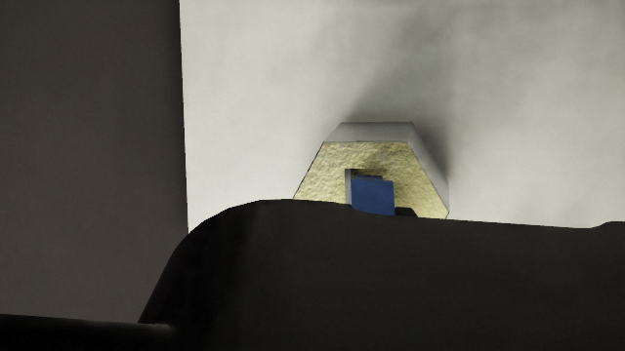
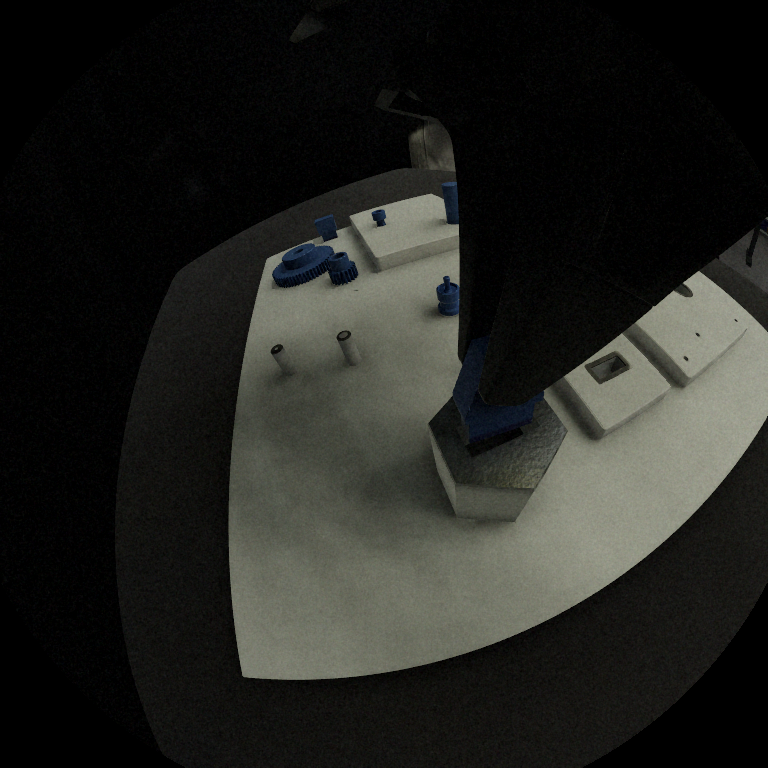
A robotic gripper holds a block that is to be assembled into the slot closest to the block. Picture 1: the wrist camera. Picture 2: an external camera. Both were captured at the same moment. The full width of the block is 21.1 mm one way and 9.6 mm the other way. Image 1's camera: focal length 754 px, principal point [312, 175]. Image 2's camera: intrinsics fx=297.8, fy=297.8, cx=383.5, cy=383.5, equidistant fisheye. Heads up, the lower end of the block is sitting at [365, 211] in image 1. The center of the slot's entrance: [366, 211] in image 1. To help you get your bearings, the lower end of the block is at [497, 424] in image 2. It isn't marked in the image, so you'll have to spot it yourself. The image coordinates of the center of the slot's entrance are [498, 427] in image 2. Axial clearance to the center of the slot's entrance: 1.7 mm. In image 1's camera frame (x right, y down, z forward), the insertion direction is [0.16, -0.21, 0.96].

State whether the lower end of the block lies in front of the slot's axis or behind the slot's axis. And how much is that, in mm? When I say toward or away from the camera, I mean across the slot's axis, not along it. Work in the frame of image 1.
In front, 1 mm

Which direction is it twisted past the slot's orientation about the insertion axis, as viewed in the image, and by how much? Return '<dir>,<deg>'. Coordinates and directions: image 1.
clockwise,5.2

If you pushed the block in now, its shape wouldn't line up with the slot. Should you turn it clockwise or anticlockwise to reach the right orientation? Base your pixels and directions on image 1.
Turn it anticlockwise.

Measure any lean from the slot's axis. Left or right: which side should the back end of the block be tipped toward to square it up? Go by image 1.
Left
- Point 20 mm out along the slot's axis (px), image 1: [357, 234]
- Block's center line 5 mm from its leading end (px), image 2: [497, 411]
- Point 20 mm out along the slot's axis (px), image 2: [504, 379]
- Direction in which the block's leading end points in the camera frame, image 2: [0.23, 0.75, 0.62]
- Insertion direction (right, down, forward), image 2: [0.23, 0.64, 0.73]
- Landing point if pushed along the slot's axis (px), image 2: [496, 427]
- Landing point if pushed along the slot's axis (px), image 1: [366, 209]
